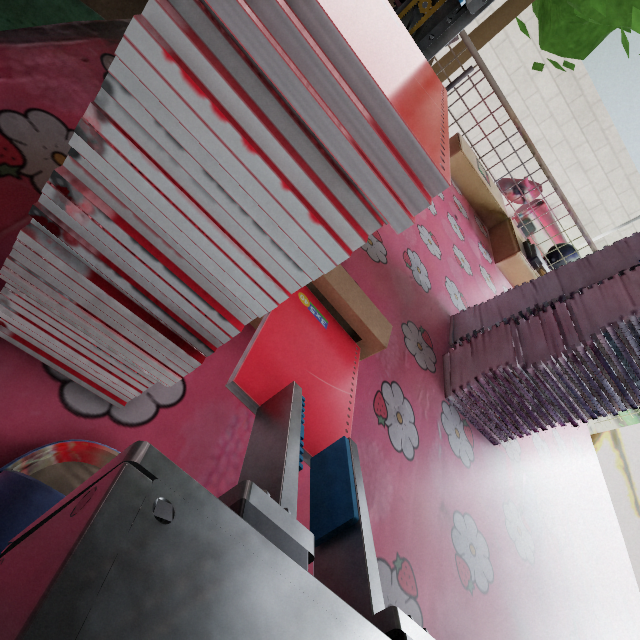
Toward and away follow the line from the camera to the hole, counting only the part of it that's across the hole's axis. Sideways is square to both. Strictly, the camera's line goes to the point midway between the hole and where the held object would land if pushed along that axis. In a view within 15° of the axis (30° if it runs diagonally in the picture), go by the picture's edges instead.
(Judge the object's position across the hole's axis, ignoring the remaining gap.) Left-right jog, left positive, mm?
5 mm
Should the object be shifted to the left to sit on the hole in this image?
Yes
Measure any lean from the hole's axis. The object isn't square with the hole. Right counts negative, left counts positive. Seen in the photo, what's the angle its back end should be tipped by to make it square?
5°
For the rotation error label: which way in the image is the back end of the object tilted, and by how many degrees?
Right, 5°
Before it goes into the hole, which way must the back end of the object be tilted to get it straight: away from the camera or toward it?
The back end must be tilted 9° away from the camera.
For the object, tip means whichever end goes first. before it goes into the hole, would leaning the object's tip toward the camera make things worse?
no
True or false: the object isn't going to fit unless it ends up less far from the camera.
True
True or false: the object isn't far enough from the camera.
False
